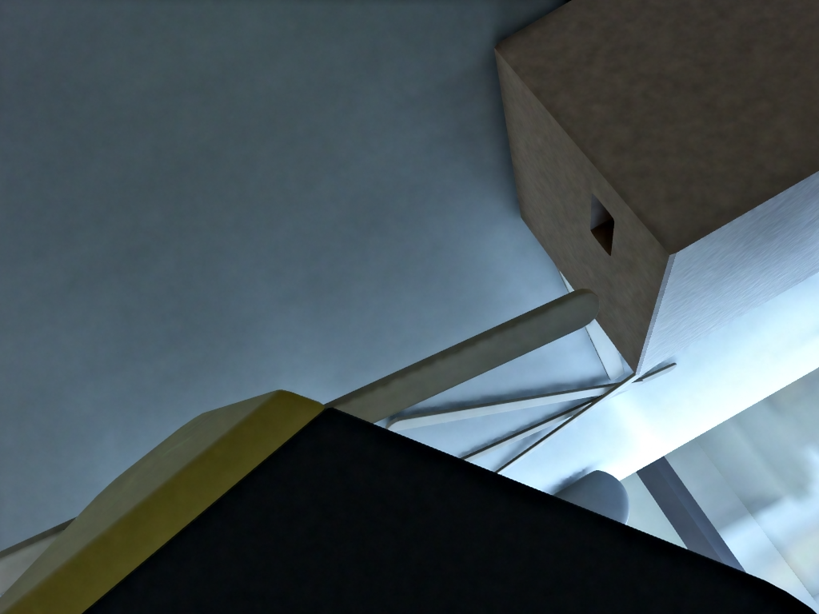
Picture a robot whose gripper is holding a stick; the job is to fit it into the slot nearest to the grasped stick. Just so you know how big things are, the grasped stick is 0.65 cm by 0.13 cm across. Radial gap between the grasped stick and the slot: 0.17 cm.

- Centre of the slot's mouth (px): [601, 226]
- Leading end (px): [598, 300]
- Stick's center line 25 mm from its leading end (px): [432, 376]
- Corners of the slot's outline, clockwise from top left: [591, 191], [614, 219], [610, 257], [590, 231]
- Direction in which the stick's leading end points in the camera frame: [0.91, -0.41, 0.06]
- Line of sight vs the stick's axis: 71°
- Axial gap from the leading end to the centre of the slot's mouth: 3 mm
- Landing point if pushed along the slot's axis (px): [618, 288]
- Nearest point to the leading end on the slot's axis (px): [579, 238]
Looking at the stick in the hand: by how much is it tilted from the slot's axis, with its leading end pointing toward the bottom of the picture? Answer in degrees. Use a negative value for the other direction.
5
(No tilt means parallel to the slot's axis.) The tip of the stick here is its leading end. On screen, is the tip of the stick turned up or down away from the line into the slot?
down
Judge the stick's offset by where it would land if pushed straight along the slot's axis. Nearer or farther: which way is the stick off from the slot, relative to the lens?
Farther
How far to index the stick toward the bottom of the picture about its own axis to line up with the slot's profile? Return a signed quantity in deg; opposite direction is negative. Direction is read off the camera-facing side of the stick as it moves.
22
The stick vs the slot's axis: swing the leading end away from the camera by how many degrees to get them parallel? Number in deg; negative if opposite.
-5
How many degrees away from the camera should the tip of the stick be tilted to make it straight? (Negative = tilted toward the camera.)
-5°
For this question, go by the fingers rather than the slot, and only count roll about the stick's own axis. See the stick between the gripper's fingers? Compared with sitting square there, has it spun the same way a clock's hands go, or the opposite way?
It has spun the opposite way to a clock's hands, by 10°.
